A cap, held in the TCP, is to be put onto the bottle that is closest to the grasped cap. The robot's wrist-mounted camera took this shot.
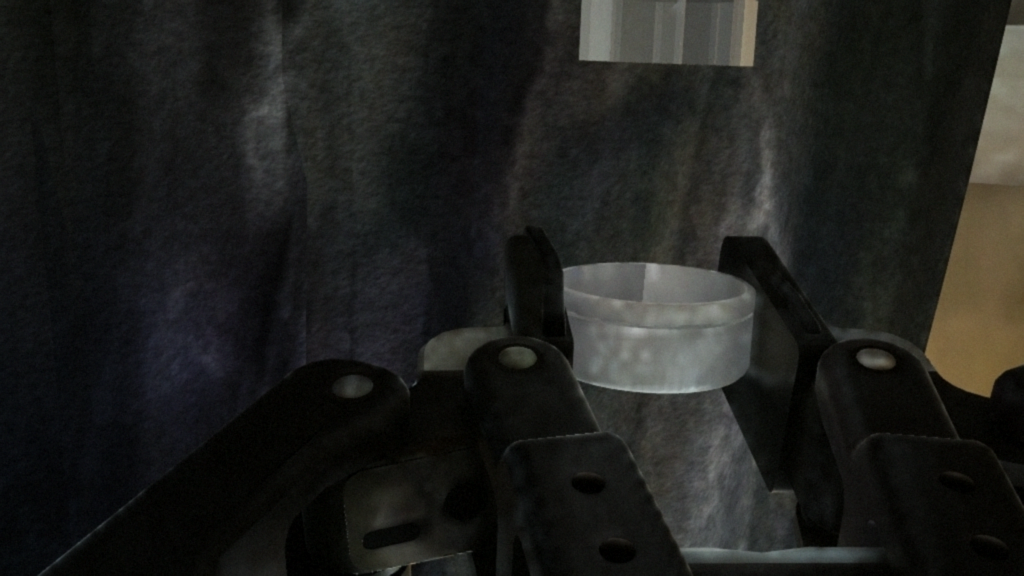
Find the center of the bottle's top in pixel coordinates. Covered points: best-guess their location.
(666, 63)
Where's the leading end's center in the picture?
(651, 281)
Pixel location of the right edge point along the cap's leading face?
(755, 287)
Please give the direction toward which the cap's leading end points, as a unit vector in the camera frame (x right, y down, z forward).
[0.03, -0.98, -0.21]
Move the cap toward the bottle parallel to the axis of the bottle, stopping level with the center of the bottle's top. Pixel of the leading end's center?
(664, 63)
